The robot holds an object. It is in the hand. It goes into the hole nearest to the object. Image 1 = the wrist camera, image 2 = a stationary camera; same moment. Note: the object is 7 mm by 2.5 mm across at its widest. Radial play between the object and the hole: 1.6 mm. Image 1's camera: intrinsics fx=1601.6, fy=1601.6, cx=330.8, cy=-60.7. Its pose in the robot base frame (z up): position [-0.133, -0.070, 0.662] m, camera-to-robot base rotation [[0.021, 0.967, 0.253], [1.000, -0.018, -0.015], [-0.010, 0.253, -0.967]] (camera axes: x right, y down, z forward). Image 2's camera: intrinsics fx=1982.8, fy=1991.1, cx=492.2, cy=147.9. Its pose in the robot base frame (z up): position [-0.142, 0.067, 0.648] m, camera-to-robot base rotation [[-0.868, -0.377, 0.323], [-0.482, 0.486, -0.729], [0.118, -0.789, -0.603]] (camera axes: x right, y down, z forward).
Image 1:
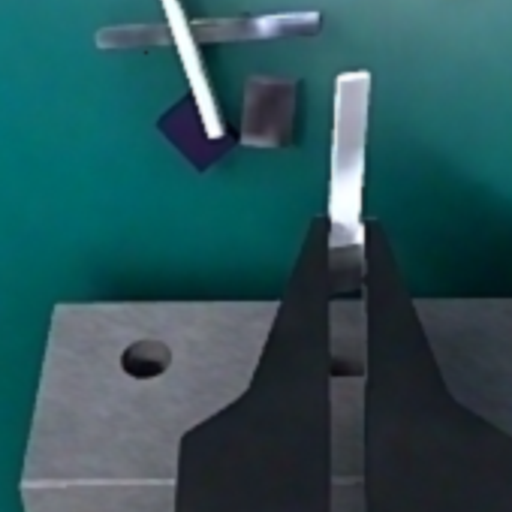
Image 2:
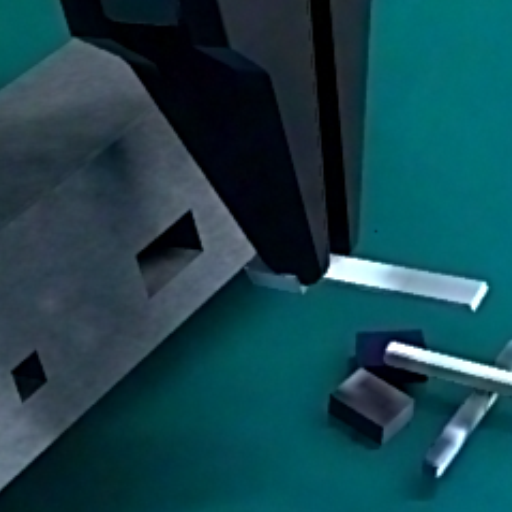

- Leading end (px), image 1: [342, 283]
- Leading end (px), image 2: [266, 252]
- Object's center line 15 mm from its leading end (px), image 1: [349, 179]
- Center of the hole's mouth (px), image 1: [362, 356]
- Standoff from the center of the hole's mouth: 12 mm
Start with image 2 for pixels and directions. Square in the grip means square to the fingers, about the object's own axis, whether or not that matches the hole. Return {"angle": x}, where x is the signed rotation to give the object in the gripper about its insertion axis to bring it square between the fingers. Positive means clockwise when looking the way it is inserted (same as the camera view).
{"angle": 16.2}
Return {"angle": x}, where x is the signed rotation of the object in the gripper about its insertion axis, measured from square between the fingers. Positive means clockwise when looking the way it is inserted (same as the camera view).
{"angle": -16.2}
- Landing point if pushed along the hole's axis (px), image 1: [344, 358]
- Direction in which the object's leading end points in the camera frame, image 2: [-0.82, -0.11, 0.56]
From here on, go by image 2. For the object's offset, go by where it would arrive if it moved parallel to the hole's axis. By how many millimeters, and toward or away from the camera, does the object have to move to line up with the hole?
1 mm toward the camera.
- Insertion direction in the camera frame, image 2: [-0.86, -0.08, 0.51]
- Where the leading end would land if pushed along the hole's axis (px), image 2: [180, 241]
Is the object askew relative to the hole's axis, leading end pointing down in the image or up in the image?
Up
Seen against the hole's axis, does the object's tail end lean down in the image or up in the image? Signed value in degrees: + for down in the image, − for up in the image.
2.1
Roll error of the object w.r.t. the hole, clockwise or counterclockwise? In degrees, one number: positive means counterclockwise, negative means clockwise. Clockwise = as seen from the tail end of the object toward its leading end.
16.4
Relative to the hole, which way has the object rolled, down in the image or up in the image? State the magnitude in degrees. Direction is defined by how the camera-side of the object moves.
16.4° down
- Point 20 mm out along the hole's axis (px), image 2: [316, 273]
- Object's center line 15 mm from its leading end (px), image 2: [374, 272]
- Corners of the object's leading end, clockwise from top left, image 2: [278, 221], [287, 237], [253, 284], [244, 269]
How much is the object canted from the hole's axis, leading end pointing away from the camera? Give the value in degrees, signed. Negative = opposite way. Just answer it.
3.2
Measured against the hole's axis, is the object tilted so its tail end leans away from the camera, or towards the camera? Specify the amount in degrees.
3.2° towards
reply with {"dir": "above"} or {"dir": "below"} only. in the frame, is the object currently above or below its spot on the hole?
{"dir": "above"}
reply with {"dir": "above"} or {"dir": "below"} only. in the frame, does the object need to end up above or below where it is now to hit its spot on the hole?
{"dir": "below"}
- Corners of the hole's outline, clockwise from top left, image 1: [316, 336], [407, 335], [409, 376], [316, 377]
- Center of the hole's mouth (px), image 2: [170, 253]
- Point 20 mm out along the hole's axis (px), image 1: [359, 226]
